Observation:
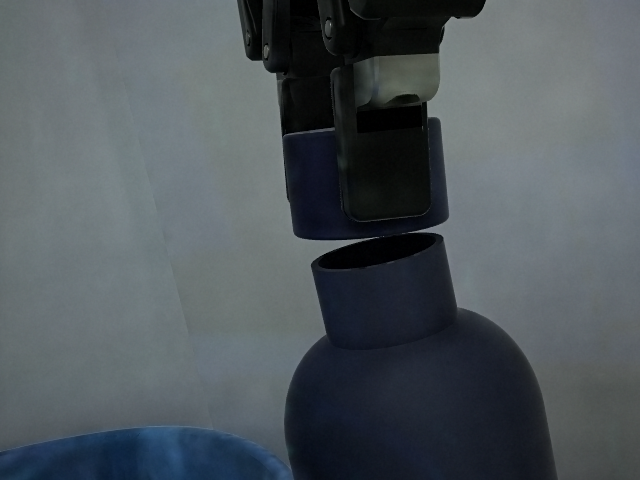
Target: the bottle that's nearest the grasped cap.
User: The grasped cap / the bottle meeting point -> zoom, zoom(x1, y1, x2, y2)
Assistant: zoom(240, 100, 470, 330)
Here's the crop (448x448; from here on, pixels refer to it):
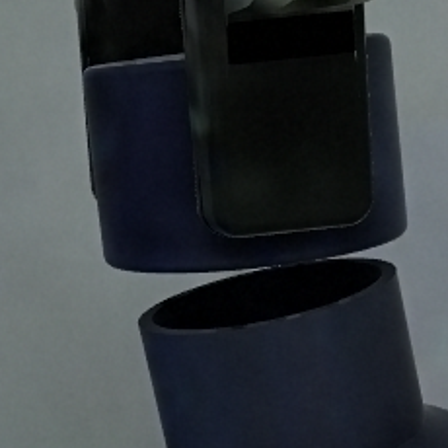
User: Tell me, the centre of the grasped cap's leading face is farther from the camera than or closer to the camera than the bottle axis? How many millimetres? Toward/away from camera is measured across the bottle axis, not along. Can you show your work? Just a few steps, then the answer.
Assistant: Bottom at (255, 247), bottle at (266, 294)
Gap along the axis ≈ 6.2 mm
Pushed straight on, it lands at (264, 290)
Its miss has a component of 4.3 px farther from the camera
Scale that way ≈ 1.47 px/mm
Offset = 4.3 / 1.47 = 2.9 mm
Answer: 2.9 mm farther
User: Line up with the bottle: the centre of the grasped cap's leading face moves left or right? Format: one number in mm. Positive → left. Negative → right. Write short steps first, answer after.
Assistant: Bottom at (255, 247), bottle at (266, 294)
Gap along the axis ≈ 6.2 mm
Pushed straight on, it lands at (264, 290)
Its miss has a component of 0.4 px left
Scale that way ≈ 7.2 px/mm
Offset = 0.4 / 7.2 = 0.1 mm
Answer: -0.1
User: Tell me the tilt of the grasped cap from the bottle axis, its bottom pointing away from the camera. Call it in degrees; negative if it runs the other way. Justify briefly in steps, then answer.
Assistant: Bottom at (255, 247)
10 mm back along its center line: (247, 176)
If it were straight, that would be at (240, 177)
The difference has a component of 0.4 px farther from the camera
At about 0.98 px/mm, that's 0.4 / 0.98 = 0.4 mm
Its rear end leans asin(0.4 / 10) = 2° that way, so its bottom points closer to the camera
Answer: -2
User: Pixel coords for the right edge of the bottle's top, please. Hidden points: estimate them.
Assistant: (396, 266)
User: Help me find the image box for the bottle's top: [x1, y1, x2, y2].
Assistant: [138, 257, 396, 334]
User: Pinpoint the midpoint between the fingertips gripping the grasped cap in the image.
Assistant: (221, 228)
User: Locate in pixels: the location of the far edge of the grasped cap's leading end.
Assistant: (251, 228)
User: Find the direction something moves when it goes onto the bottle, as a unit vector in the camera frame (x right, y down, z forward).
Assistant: [0.22, 0.96, 0.18]
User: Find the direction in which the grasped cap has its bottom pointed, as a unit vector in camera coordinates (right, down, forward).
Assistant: [0.12, 0.98, 0.15]
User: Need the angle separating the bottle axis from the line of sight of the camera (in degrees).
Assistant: 78
